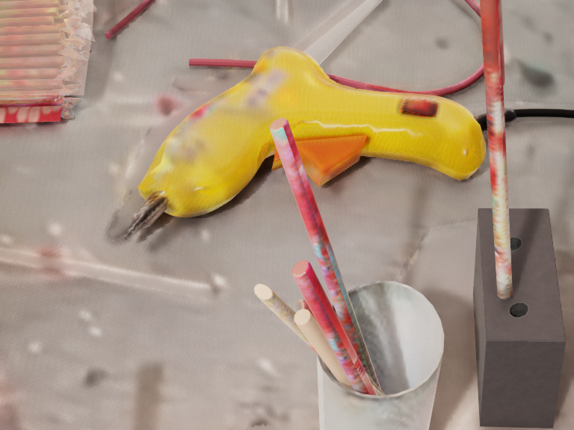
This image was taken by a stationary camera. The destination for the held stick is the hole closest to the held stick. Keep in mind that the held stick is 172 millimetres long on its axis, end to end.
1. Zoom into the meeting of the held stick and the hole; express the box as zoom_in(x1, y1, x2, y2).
zoom_in(430, 230, 550, 350)
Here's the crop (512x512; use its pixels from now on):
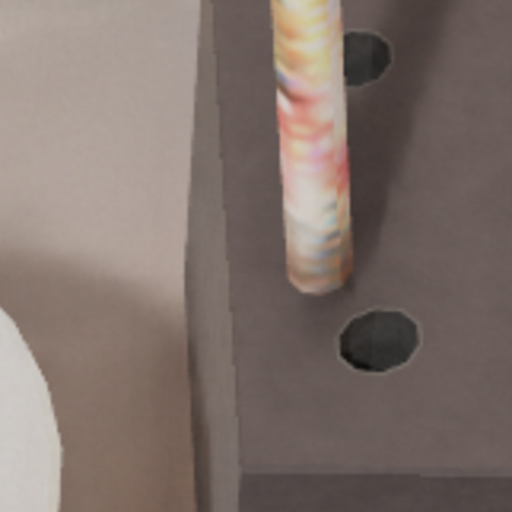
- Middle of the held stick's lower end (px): (320, 273)
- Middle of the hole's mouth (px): (378, 340)
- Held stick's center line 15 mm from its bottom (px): (313, 139)
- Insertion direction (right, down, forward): [0.07, 0.74, 0.67]
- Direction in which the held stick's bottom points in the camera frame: [0.17, 0.68, 0.71]
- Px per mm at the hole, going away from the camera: 10.1
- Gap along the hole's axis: 3 mm
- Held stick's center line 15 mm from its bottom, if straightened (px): (333, 127)
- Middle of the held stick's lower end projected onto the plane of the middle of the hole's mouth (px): (317, 299)
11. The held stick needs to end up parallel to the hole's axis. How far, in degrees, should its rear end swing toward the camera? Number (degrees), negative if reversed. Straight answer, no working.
-5.0
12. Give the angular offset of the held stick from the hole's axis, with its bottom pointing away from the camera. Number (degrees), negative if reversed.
5.0
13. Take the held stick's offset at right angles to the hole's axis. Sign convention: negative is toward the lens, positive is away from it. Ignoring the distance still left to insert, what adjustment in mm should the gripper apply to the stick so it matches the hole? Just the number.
-3
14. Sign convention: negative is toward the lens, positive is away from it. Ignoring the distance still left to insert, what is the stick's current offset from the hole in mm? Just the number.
3
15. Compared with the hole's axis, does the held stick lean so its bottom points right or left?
Right
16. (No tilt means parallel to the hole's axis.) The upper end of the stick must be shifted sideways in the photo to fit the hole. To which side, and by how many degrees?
Right, 4.9°
